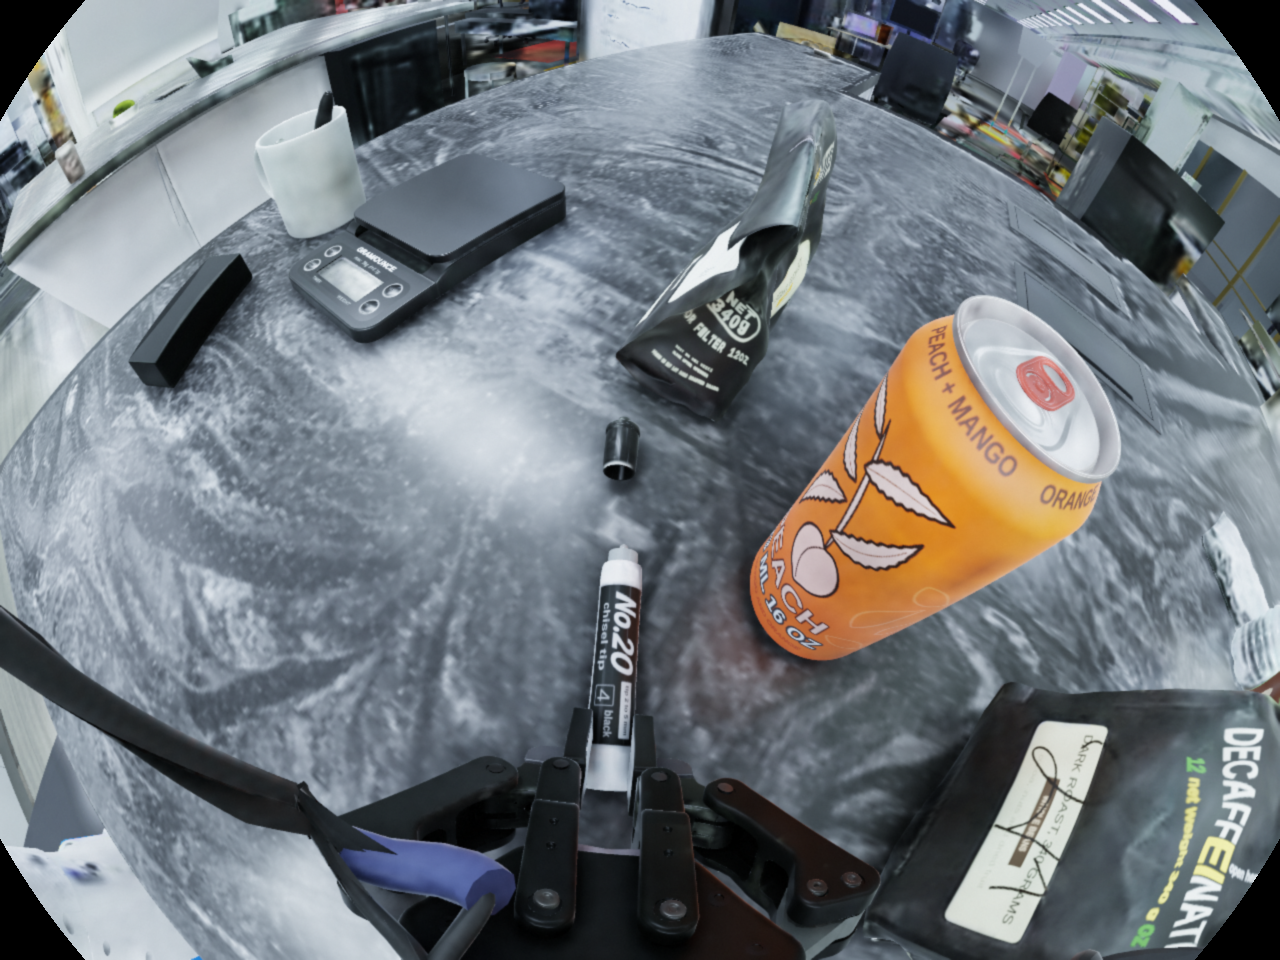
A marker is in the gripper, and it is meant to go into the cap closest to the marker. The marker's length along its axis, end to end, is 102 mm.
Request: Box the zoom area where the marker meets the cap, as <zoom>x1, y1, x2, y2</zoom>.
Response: <zoom>520, 420, 740, 640</zoom>
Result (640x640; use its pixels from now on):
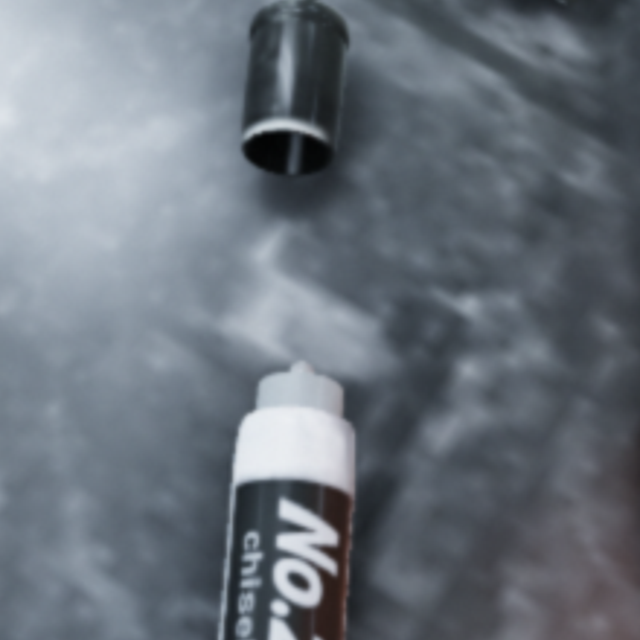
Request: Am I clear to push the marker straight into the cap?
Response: Not yet. Move the marker 5 mm left and 2 mm away from the camera. Then slide it straight in.
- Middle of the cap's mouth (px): (287, 153)
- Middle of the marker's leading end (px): (302, 362)
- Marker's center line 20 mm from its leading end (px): (293, 489)
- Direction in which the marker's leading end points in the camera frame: [0.06, -0.85, 0.52]
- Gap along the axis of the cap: 37 mm
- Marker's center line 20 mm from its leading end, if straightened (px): (291, 490)
